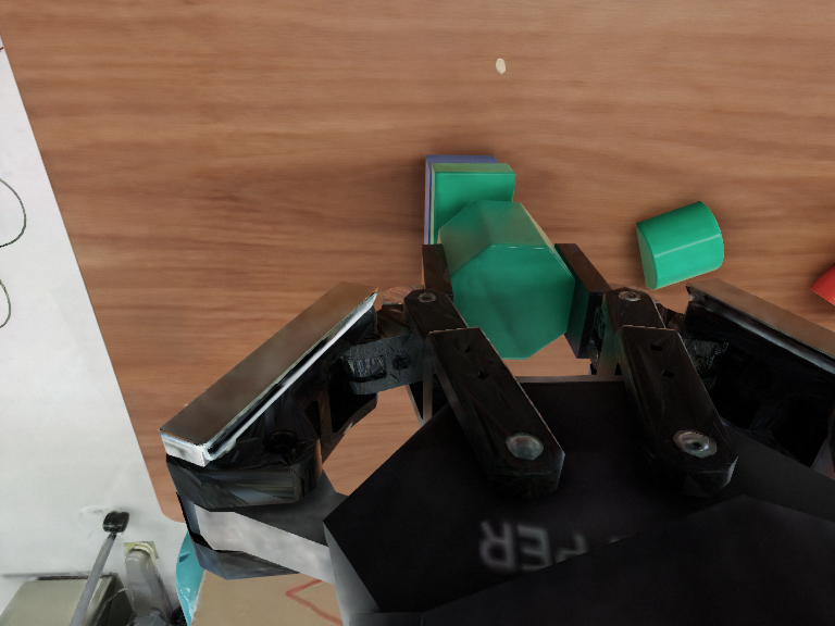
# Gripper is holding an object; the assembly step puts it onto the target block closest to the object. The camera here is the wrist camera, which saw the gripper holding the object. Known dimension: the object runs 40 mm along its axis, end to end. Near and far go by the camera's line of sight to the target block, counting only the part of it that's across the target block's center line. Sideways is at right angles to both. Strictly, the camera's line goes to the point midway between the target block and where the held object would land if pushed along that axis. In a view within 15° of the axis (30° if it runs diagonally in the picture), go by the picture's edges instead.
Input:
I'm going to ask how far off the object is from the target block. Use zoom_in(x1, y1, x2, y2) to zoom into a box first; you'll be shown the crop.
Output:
zoom_in(360, 110, 710, 460)
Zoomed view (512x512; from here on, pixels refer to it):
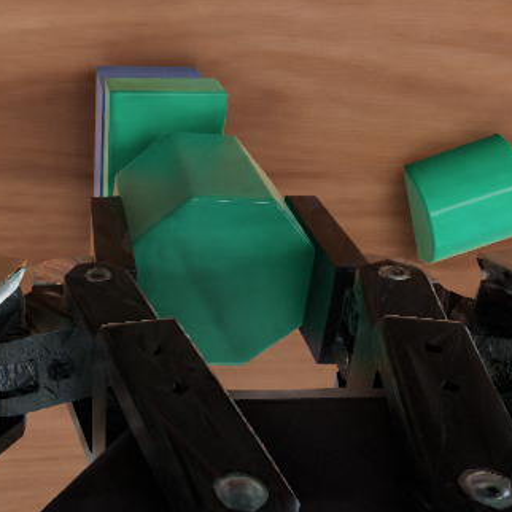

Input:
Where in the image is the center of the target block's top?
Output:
[161, 211]

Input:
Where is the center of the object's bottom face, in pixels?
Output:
[189, 208]

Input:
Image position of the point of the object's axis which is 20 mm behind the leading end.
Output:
[202, 243]

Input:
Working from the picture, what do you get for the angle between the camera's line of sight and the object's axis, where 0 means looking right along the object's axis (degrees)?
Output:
24.8

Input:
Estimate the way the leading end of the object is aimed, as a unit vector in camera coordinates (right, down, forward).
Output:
[-0.02, -0.50, 0.87]

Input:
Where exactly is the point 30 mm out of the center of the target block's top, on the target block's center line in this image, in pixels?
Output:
[178, 264]

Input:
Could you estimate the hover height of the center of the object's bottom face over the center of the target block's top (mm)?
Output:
5.4

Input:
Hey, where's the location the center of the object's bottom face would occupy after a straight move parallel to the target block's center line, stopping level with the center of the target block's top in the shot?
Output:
[186, 199]

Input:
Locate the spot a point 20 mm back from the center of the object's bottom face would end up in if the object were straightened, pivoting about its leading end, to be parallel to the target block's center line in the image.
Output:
[203, 243]
